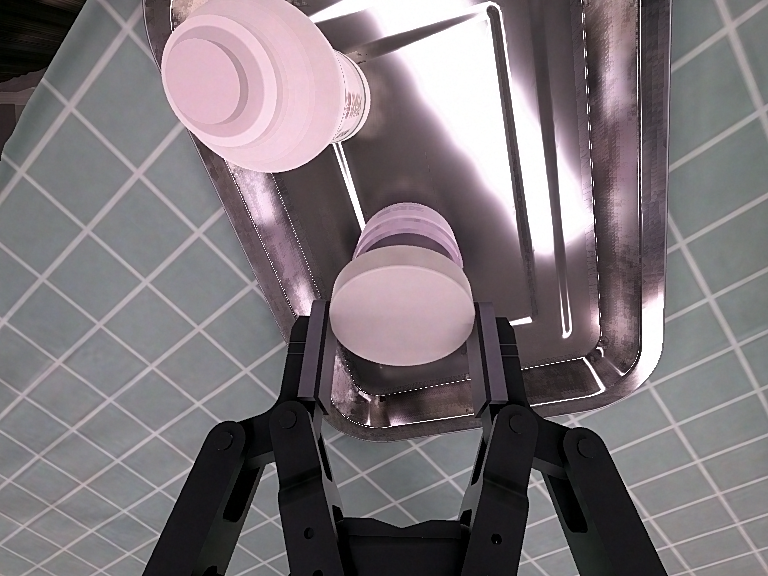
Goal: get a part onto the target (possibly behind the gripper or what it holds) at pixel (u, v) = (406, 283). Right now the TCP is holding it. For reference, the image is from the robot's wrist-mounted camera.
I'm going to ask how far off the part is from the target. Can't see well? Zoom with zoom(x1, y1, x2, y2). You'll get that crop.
zoom(320, 180, 520, 380)
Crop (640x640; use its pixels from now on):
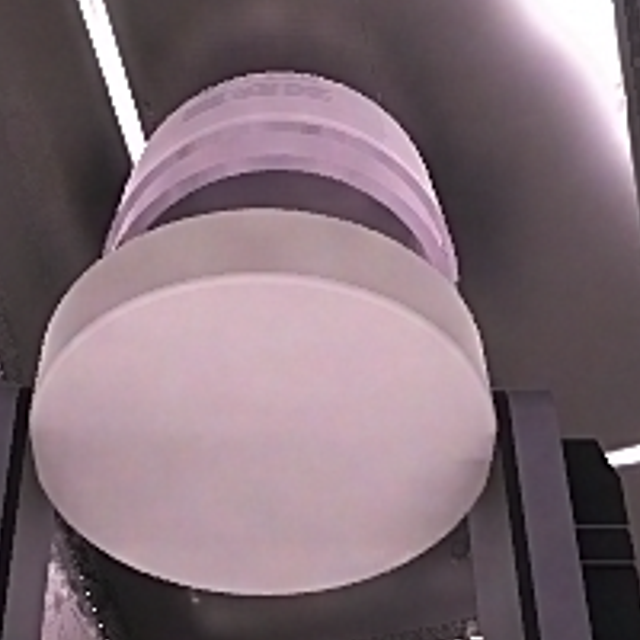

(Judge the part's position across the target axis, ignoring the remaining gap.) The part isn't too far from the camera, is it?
Yes, it is.

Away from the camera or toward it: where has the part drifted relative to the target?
Away from it

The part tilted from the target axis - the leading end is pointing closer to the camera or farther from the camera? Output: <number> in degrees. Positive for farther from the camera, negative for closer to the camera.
-17

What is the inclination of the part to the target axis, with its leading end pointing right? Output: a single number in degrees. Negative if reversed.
-1
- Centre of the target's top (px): (276, 329)
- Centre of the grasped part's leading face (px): (260, 386)
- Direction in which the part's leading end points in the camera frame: [0.04, -0.67, 0.74]
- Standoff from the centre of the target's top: 8.7 mm
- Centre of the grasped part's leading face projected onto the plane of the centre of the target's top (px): (261, 355)
